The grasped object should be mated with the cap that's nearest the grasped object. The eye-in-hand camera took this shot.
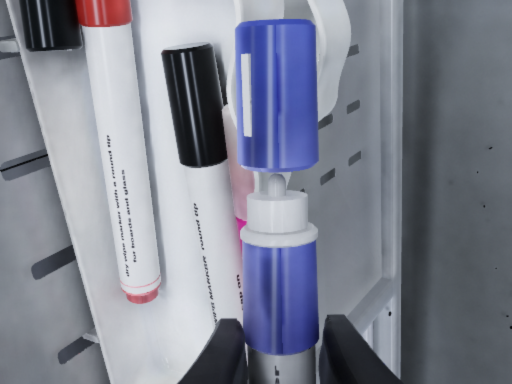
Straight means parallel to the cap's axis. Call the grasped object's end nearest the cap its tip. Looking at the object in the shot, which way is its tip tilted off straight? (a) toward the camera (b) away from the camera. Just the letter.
b
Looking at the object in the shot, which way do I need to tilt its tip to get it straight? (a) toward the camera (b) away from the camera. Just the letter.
a
